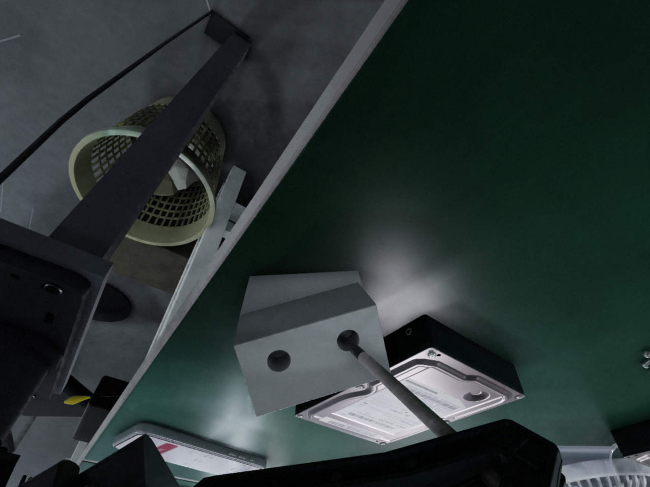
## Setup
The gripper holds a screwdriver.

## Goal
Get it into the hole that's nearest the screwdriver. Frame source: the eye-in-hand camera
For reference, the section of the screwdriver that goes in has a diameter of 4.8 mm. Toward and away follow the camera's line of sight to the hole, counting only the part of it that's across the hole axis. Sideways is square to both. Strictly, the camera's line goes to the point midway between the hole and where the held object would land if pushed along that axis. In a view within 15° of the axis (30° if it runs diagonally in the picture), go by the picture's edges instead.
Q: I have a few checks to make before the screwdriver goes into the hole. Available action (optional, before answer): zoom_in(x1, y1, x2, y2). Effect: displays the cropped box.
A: zoom_in(300, 300, 400, 400)
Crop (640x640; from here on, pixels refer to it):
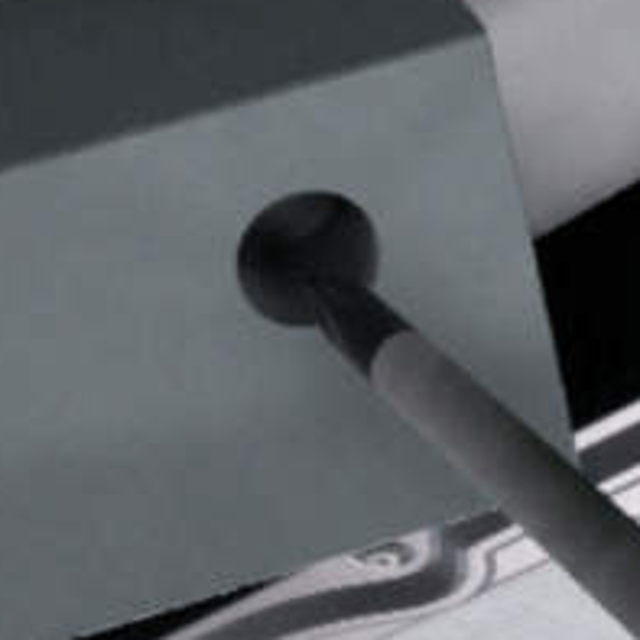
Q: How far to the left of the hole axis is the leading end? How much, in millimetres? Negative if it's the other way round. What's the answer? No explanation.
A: 0.4
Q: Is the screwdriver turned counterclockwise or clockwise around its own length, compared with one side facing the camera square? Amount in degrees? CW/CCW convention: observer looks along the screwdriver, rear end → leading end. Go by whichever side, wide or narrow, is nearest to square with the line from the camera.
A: 31° clockwise
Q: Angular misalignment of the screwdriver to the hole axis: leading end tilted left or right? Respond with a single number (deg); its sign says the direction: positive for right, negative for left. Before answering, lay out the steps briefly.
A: Leading end at (312, 282)
30 mm back along its center line: (531, 478)
If it were straight, that would be at (423, 517)
The difference has a component of 114.7 px right
At about 16.79 px/mm, that's 114.7 / 16.79 = 6.8 mm
Its rear end leans asin(6.8 / 30) = 13° that way, so its leading end points left
Answer: -13
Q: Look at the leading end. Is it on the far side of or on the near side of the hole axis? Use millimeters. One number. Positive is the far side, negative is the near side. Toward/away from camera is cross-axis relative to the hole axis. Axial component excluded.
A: 0.4
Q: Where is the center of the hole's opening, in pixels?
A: (308, 259)
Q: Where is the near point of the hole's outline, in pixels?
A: (279, 198)
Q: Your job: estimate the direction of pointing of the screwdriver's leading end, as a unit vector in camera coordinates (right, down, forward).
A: [-0.37, -0.13, 0.92]
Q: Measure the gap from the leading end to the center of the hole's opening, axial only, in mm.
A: 2.3
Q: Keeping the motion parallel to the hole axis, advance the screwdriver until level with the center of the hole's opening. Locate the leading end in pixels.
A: (305, 267)
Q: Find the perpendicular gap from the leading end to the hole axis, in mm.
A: 0.6
